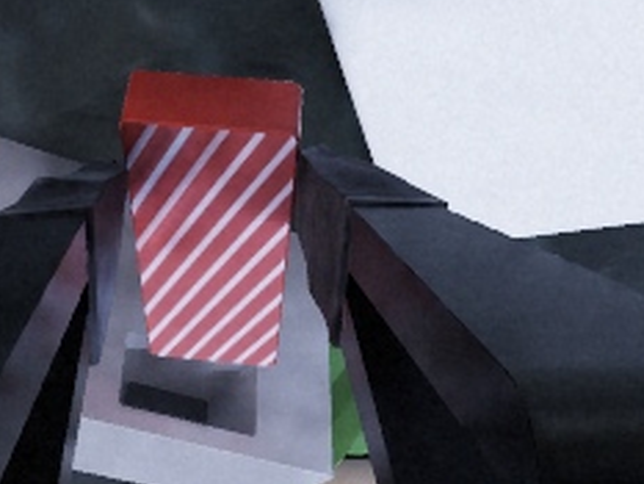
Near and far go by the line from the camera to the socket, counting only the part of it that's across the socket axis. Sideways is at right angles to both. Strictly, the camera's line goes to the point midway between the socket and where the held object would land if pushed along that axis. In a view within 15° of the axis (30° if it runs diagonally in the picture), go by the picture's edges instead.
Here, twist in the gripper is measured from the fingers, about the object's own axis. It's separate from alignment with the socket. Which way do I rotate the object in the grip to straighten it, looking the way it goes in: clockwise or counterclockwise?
counterclockwise
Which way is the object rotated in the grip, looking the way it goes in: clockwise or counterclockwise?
clockwise
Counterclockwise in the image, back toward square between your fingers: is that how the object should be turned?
Yes
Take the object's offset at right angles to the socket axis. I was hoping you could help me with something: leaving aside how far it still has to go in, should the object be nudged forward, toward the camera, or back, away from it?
forward
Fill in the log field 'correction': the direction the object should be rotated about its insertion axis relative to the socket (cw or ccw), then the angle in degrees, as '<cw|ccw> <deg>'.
ccw 3
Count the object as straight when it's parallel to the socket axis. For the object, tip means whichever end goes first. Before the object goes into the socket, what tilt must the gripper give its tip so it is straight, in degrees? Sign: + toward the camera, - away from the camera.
+20°
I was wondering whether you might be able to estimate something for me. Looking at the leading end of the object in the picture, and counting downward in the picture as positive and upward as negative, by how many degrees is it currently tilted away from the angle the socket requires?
+19°
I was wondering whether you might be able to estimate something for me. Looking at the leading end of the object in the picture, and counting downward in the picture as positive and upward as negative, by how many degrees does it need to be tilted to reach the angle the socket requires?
-19°
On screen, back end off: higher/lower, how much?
Higher, 19°
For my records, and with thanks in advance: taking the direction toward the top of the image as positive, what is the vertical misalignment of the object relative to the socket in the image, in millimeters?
+4.1 mm
